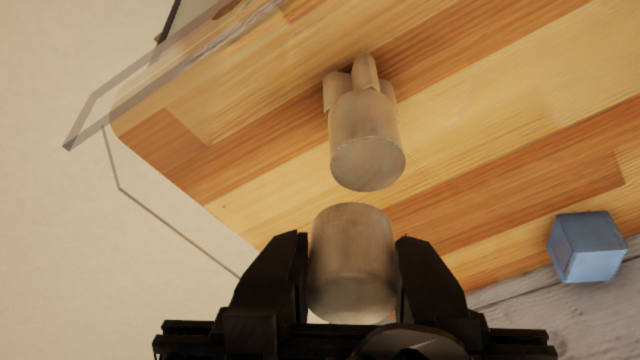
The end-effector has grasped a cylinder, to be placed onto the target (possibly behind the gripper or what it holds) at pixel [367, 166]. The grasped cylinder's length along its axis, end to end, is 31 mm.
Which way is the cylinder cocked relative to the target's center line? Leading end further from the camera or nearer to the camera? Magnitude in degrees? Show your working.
If it were straight, the cylinder would be seen about 50° from end-on
It's seen about 48° from end-on
Its back end leans 50 - 48 = 2° nearer to the camera, so its leading end points further from the camera
So: further, 2 deg

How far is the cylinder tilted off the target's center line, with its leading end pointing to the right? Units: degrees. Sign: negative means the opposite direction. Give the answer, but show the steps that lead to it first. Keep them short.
Leading end at [352, 228]
30 mm back along its center line: [351, 301]
If it were straight, that would be at [358, 302]
The difference has a component of 7.0 px to the left
At about 3.22 px/mm, that's 7.0 / 3.22 = 2.2 mm
Its back end leans asin(2.2 / 30) = 4° that way, so its leading end points to the right
So: 4

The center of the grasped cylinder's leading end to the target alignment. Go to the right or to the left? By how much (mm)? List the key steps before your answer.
Leading end at [352, 228], target at [367, 166]
Gap along the axis ≈ 24.7 mm
Pushed straight on, it lands at [348, 180]
Its miss has a component of 21.0 px to the left
Scale that way ≈ 2.62 px/mm
Offset = 21.0 / 2.62 = 8.0 mm
So: right, 8.0 mm

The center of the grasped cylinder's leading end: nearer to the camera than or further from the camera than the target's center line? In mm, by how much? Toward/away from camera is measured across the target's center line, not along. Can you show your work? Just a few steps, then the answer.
Leading end at [352, 228], target at [367, 166]
Gap along the axis ≈ 24.7 mm
Pushed straight on, it lands at [348, 180]
Its miss has a component of 12.1 px further from the camera
Scale that way ≈ 1.89 px/mm
Offset = 12.1 / 1.89 = 6.4 mm
So: further, 6.4 mm
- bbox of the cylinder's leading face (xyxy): [311, 200, 393, 254]
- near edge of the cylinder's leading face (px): [348, 200]
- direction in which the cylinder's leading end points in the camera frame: [0.06, -0.68, 0.73]
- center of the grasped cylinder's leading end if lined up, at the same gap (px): [374, 214]
